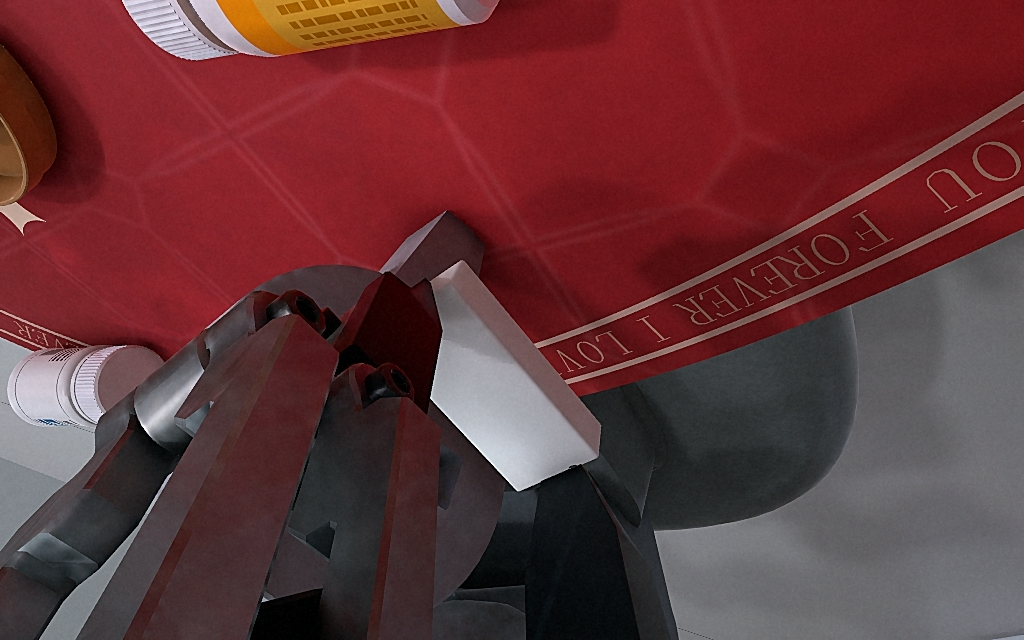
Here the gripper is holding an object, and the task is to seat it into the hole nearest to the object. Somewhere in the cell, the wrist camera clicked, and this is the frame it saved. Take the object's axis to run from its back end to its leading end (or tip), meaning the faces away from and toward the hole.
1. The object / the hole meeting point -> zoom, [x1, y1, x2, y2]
[200, 210, 630, 640]
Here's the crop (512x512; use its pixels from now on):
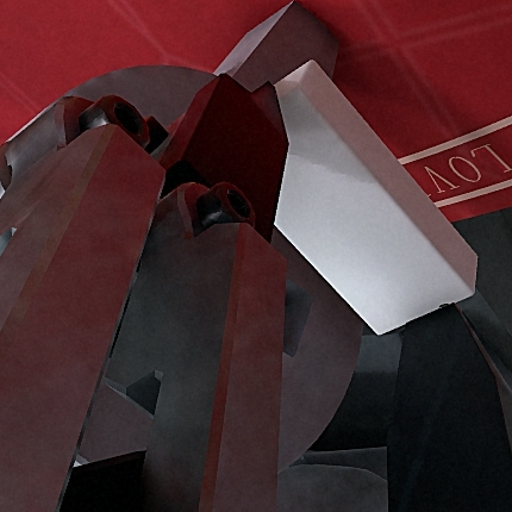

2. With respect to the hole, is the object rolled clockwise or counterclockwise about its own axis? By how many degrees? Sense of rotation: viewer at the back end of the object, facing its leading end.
Clockwise, 10.6°

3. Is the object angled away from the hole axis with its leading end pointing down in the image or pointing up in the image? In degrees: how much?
Down, 6.0°

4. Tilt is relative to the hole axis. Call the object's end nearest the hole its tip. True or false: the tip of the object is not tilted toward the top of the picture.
True

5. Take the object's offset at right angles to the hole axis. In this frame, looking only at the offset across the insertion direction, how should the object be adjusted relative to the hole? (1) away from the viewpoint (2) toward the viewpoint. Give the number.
2

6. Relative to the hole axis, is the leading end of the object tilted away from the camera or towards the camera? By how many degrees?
Towards, 13.3°

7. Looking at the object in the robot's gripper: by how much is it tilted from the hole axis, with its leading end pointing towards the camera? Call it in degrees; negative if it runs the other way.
13.3

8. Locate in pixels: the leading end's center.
(302, 230)

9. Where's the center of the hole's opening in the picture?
(209, 262)

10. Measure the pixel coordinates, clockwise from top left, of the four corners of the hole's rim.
(118, 158), (314, 297), (294, 358), (81, 220)

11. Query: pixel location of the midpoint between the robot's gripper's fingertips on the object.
(345, 195)

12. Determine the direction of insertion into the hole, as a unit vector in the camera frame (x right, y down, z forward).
[-0.69, 0.33, 0.65]

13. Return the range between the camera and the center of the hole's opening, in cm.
16.4 cm

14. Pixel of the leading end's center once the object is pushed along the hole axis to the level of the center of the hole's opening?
(226, 259)
